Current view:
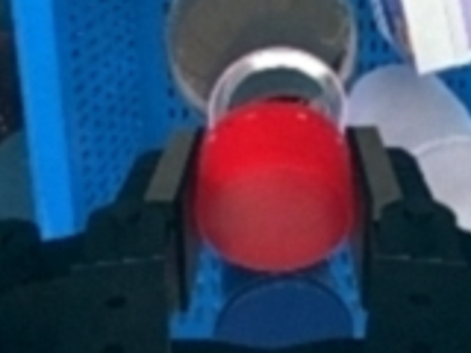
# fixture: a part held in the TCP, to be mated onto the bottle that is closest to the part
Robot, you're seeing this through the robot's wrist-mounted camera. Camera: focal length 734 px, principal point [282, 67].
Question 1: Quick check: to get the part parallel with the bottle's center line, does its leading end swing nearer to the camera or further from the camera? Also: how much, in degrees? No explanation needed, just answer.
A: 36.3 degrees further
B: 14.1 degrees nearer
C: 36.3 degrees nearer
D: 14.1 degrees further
D
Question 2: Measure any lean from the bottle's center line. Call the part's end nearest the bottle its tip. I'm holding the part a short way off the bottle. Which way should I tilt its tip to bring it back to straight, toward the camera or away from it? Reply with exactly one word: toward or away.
away
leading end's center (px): [274, 161]
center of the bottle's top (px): [284, 142]
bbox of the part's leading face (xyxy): [199, 100, 349, 216]
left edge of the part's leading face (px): [201, 170]
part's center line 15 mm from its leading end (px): [275, 213]
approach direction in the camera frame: [-0.09, -0.30, 0.95]
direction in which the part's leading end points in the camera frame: [-0.01, -0.54, 0.84]
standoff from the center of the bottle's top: 9.1 mm
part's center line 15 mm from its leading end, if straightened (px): [280, 196]
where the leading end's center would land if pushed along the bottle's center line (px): [271, 143]
